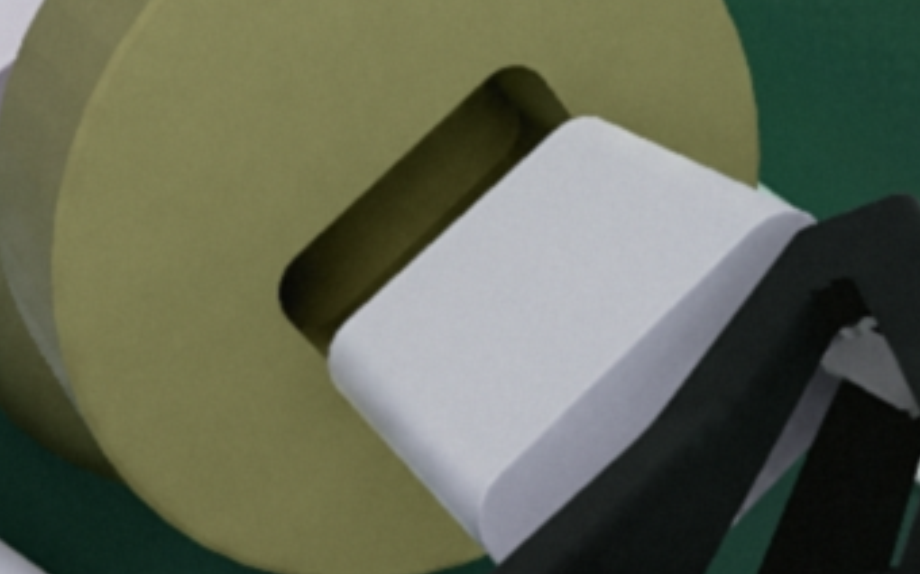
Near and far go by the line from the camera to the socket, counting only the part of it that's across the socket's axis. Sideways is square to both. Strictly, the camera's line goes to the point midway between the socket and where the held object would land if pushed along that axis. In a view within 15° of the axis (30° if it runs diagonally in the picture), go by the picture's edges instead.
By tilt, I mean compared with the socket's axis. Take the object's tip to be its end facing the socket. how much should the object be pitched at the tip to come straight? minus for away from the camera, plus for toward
+5°
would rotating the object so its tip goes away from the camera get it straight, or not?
no
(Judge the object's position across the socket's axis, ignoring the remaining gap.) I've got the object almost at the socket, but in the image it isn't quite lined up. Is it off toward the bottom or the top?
bottom
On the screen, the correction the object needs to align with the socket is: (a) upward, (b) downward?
(a) upward
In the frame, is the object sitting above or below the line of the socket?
Below
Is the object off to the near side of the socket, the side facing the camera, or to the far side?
near
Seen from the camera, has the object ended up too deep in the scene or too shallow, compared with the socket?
Too shallow
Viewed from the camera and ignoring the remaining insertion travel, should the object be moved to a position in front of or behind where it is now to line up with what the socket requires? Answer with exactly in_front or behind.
behind
